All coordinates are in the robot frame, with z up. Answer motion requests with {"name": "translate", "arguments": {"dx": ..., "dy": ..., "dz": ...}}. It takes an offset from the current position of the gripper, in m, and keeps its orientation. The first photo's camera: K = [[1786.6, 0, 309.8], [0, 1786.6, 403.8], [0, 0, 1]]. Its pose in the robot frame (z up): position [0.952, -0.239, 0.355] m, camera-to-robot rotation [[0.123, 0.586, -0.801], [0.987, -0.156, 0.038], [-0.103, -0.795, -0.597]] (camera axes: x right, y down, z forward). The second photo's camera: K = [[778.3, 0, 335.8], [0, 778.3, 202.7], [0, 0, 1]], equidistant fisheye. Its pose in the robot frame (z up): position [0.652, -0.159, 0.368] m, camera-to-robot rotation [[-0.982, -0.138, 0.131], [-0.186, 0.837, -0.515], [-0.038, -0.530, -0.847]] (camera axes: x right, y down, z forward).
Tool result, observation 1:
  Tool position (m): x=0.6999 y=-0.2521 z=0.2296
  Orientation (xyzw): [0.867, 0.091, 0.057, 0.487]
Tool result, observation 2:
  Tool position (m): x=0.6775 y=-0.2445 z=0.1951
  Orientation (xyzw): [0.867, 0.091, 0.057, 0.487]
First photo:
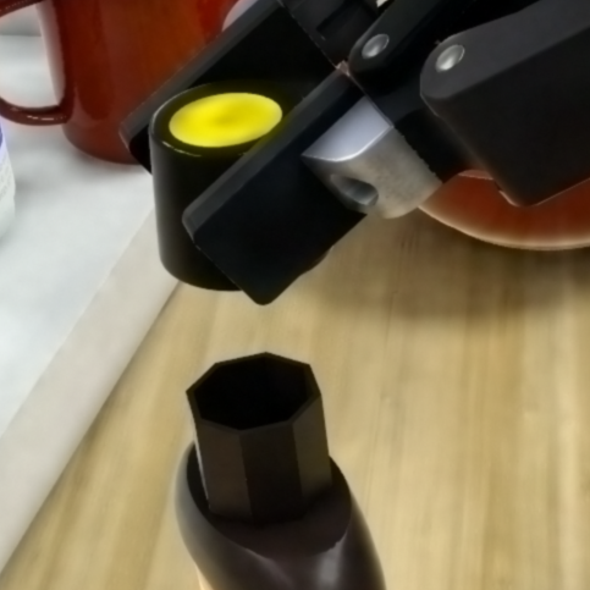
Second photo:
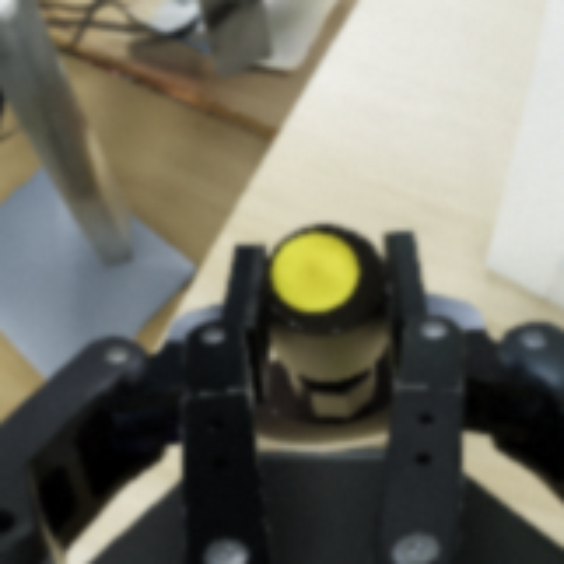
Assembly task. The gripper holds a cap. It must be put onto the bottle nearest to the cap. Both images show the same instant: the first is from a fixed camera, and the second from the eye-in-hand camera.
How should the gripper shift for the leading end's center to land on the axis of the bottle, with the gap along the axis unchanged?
{"name": "translate", "arguments": {"dx": 0.0011, "dy": -0.0030, "dz": 0.0000}}
